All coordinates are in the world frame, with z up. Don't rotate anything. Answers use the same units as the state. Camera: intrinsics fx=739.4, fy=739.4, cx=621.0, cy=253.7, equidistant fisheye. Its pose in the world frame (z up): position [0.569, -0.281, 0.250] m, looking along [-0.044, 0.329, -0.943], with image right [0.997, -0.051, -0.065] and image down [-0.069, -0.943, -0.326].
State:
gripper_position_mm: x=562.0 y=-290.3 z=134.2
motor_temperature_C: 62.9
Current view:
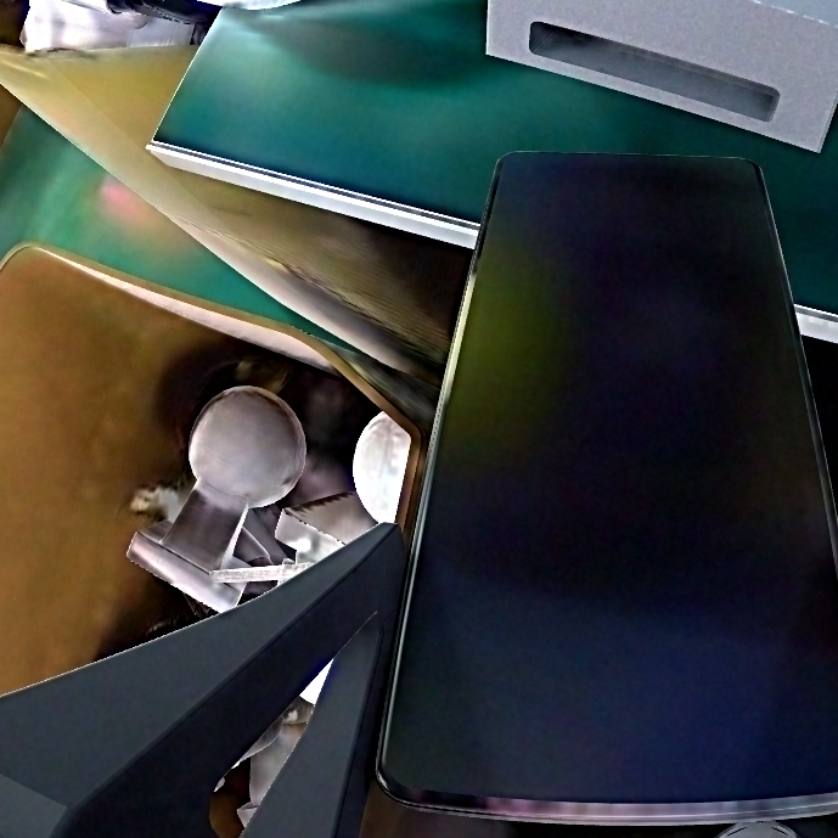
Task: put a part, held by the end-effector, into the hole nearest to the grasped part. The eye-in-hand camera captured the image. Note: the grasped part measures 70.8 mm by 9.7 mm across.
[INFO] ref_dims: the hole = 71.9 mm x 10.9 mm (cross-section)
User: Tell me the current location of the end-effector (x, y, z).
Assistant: x=562.0 y=-290.3 z=134.2
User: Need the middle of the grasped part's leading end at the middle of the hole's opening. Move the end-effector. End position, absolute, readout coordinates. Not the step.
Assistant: x=569.5 y=-266.7 z=145.1
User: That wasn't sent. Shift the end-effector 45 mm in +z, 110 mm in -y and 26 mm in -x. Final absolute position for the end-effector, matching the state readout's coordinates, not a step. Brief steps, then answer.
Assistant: Now at x=562.0 y=-290.3 z=134.2
Move by x=-26.0 y=-110.0 z=45.0
x: 562.0 - 26.0 = 536.0
y: -290.3 - 110.0 = -400.3
z: 134.2 + 45.0 = 179.2
So: x=536.0 y=-400.3 z=179.2
